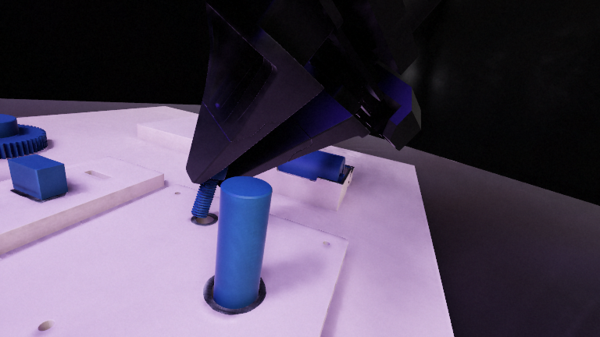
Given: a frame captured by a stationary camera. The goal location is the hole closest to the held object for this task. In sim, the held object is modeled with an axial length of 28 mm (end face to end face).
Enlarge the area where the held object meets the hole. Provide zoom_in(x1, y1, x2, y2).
zoom_in(140, 150, 240, 250)
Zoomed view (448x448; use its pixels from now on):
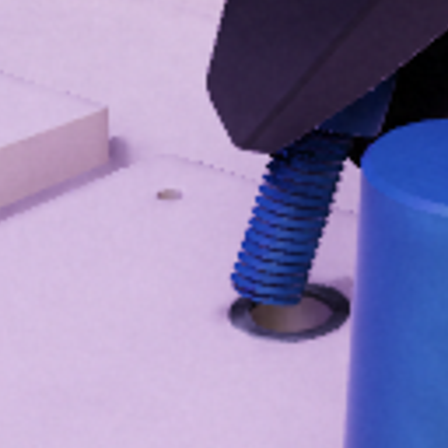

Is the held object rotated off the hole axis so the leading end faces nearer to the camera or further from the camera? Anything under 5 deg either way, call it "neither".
nearer

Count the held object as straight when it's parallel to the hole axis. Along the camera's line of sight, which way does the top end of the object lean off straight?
Away from the camera

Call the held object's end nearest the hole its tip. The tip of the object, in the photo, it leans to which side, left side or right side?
left

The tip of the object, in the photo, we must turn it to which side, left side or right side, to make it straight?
right

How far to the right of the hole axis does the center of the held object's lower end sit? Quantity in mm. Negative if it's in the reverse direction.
-3

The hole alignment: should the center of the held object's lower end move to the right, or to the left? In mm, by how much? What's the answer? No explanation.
right, 3 mm

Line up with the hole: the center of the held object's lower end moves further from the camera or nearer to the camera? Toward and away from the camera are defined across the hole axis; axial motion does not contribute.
further

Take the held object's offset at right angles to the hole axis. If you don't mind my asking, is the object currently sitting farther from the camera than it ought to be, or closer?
closer
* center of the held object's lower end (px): [265, 291]
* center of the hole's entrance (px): [291, 310]
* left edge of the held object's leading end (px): [227, 282]
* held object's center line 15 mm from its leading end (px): [306, 163]
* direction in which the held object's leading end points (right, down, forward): [-0.33, 0.94, 0.07]
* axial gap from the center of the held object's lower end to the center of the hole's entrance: 3 mm
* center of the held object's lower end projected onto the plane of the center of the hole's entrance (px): [264, 317]
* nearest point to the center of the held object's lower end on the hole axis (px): [292, 284]
